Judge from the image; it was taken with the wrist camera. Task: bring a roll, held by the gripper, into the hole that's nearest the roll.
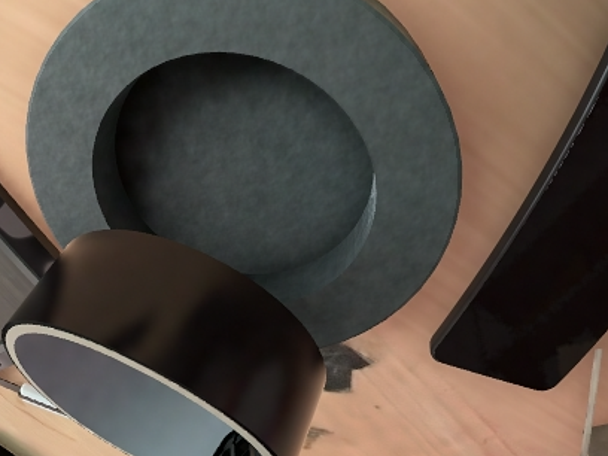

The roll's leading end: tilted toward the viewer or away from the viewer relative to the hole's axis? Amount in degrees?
Toward, 15°
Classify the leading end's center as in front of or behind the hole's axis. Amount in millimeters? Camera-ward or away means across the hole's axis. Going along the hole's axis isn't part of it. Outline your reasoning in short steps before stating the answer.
Leading end at (184, 337), hole at (226, 196)
Gap along the axis ≈ 27.2 mm
Pushed straight in, it lands at (207, 278)
Its miss has a component of 83.5 px away from the viewer
Scale that way ≈ 2.55 px/mm
Offset = 83.5 / 2.55 = 32.7 mm
=> Behind, 32.7 mm
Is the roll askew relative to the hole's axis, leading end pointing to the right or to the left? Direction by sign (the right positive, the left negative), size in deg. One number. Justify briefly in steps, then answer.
Leading end at (184, 337)
30 mm back along its center line: (135, 424)
If it were straight, that would be at (151, 419)
The difference has a component of 13.4 px to the left
At about 3.89 px/mm, that's 13.4 / 3.89 = 3.4 mm
Its back end leans asin(3.4 / 30) = 7° that way, so its leading end points to the right
=> 7
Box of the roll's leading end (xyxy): [60, 229, 326, 413]
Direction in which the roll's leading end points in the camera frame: [0.39, -0.66, 0.65]
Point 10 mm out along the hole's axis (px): (219, 214)
